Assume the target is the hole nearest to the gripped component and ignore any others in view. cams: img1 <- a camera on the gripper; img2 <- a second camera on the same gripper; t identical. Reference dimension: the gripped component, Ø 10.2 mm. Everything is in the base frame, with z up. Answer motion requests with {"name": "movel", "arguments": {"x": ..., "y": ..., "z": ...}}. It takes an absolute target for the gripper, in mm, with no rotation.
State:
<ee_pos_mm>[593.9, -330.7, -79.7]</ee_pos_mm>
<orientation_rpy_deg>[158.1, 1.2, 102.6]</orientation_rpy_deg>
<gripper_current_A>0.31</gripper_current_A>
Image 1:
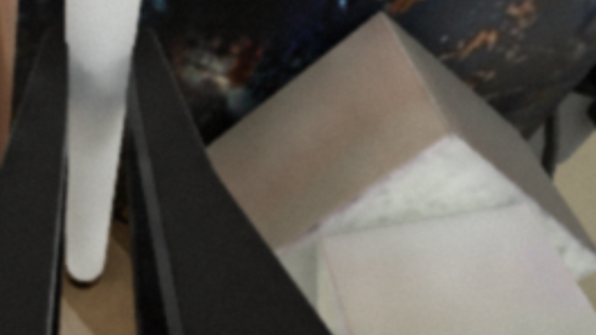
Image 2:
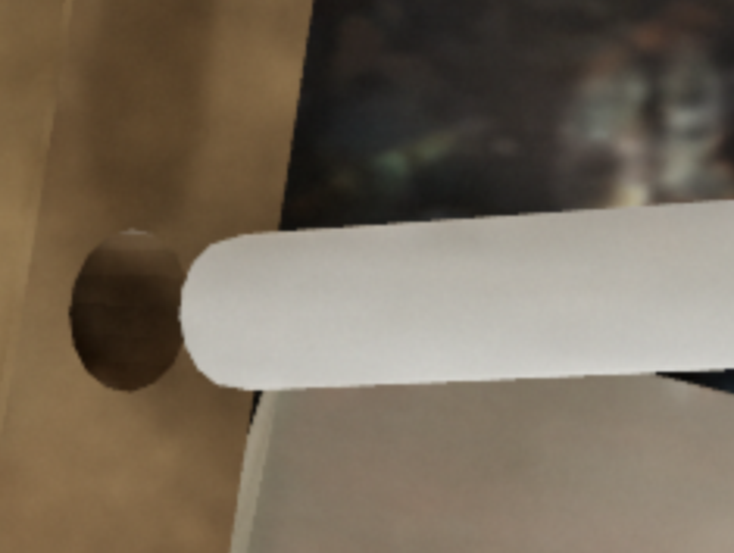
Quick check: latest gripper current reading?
0.31 A
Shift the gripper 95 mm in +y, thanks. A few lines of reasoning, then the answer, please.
Now at [593.9, -330.7, -79.7]
Move by [0.0, 95.0, 0.0]
x: 593.9 + 0.0 = 593.9
y: -330.7 + 95.0 = -235.7
z: -79.7 + 0.0 = -79.7
Answer: {"name": "movel", "arguments": {"x": 593.9, "y": -235.7, "z": -79.7}}
